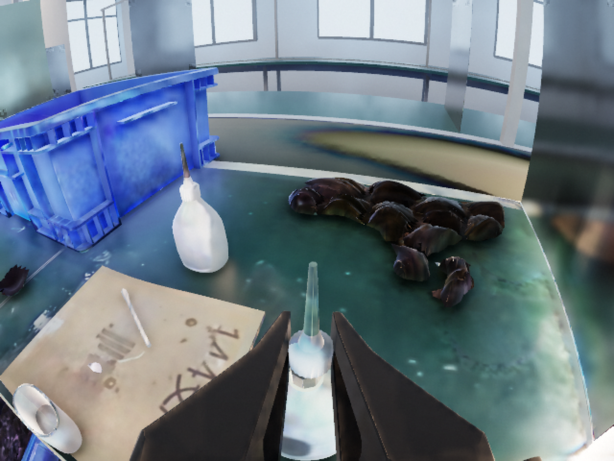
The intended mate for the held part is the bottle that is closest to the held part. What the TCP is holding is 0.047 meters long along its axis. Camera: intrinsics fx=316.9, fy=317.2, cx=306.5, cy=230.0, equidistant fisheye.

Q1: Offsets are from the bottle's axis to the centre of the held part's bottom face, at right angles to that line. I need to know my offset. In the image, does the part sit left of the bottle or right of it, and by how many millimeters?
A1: Right of it, 1.9 mm
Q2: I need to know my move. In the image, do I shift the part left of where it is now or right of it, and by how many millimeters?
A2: Left of it, 1.9 mm
